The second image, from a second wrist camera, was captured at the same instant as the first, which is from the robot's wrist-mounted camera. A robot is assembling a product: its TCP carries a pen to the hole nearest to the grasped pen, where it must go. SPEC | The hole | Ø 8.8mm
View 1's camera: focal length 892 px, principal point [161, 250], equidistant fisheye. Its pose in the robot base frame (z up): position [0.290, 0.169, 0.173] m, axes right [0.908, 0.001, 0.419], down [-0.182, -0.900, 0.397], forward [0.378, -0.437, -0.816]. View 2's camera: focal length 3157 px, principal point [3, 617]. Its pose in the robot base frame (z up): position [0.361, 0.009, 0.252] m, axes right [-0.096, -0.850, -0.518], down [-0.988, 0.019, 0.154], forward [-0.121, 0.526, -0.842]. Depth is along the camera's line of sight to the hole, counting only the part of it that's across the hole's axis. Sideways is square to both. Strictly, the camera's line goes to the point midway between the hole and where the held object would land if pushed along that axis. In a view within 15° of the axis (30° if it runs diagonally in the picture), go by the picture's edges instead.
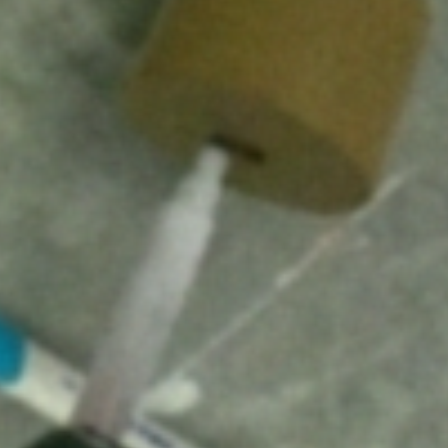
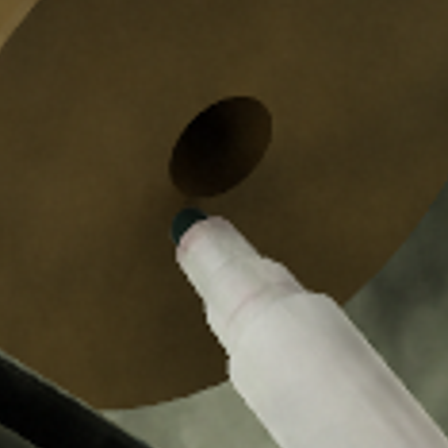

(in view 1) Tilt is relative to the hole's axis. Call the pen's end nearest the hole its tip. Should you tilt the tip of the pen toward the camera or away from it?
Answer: toward
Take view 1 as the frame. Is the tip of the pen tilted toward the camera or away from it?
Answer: away
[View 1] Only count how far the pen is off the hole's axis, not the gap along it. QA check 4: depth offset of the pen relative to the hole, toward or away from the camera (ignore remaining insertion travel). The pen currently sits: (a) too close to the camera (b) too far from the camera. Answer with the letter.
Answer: a
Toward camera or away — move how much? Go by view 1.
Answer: 4 mm away from the camera.
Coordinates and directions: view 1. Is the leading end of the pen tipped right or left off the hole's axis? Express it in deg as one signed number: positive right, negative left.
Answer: -0.7
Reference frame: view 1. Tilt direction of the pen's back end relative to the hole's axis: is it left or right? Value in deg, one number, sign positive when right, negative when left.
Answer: 0.7
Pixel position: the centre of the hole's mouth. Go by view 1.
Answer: [244, 151]
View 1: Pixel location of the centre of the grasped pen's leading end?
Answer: [222, 136]
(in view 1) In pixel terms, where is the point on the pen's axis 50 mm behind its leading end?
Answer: [106, 403]
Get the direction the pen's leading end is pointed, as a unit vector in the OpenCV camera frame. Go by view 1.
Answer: [0.39, -0.88, 0.27]
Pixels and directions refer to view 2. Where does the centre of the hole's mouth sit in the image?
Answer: [221, 147]
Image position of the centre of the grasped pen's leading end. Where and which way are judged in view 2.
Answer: [182, 216]
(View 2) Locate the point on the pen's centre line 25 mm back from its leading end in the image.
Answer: [349, 426]
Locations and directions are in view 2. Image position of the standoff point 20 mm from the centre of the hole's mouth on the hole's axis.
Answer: [369, 308]
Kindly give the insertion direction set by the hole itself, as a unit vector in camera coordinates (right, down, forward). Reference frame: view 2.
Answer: [-0.48, -0.64, 0.60]
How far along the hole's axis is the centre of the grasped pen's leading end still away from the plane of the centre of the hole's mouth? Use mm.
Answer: 0 mm
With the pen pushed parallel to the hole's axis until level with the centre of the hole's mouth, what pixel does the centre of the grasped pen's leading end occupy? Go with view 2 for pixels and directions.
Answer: [179, 212]
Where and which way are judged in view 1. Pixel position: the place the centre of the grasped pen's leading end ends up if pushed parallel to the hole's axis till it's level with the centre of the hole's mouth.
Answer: [223, 134]
